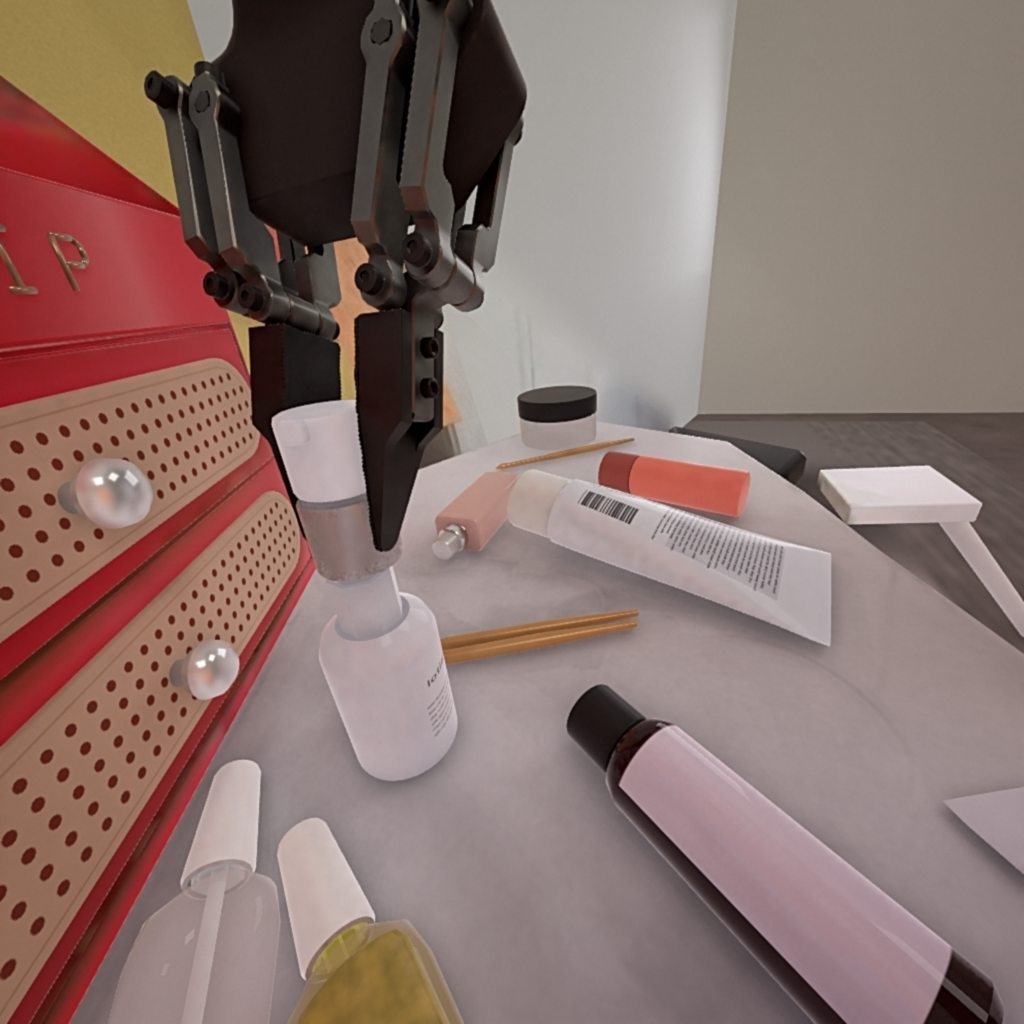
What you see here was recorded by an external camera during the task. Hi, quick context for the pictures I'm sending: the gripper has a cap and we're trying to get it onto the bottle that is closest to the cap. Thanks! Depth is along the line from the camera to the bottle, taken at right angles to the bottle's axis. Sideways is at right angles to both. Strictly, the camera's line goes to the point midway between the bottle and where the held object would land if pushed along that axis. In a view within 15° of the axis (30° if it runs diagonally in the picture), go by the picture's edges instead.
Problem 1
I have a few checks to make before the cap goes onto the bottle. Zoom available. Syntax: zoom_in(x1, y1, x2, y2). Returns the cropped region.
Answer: zoom_in(220, 350, 520, 650)
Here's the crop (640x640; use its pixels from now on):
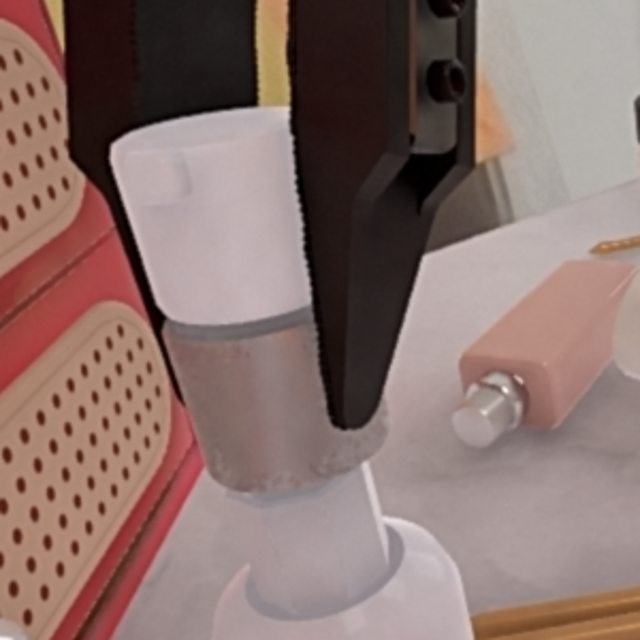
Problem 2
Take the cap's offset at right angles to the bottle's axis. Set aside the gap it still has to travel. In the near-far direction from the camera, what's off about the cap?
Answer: It's too near the camera.
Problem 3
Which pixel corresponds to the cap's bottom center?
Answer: [303, 447]
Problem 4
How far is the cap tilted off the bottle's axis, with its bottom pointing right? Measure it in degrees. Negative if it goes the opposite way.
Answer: -1
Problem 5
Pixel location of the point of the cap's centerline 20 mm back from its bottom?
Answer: [266, 315]
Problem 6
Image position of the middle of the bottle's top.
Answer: [295, 466]
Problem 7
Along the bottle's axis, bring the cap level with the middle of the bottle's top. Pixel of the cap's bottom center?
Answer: [311, 476]
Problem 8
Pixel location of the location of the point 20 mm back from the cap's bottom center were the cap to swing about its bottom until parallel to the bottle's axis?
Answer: [265, 317]
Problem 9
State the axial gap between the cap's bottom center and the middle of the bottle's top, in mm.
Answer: 4.9
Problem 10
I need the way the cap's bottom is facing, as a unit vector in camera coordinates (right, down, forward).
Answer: [0.10, 0.91, 0.41]
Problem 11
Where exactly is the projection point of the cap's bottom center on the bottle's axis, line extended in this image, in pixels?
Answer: [287, 437]
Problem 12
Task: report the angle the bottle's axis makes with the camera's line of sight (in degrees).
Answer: 60
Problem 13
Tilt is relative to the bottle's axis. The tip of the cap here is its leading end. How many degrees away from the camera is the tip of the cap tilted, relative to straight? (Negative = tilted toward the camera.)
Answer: -2°
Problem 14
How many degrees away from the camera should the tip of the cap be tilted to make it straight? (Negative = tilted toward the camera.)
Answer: 2°
